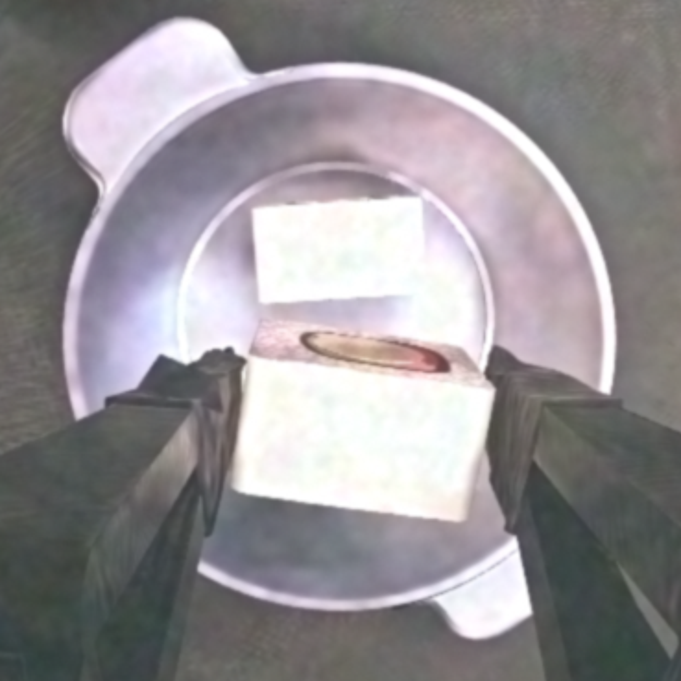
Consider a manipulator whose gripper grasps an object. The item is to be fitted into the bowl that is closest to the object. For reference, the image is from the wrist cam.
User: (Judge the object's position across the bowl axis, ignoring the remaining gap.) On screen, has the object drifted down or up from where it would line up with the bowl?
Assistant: Down
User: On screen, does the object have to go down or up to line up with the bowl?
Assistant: Up
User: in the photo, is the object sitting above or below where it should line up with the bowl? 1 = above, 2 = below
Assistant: 2
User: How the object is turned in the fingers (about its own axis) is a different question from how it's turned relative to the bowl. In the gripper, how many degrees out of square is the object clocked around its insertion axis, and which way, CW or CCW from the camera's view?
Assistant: 7° CW
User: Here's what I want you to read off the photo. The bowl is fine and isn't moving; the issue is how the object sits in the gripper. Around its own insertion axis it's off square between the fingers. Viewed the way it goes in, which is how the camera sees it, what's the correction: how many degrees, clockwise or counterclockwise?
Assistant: 7 degrees counterclockwise
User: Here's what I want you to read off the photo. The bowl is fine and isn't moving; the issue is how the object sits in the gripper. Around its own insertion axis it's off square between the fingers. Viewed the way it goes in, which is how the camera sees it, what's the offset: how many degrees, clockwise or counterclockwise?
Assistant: 7 degrees clockwise
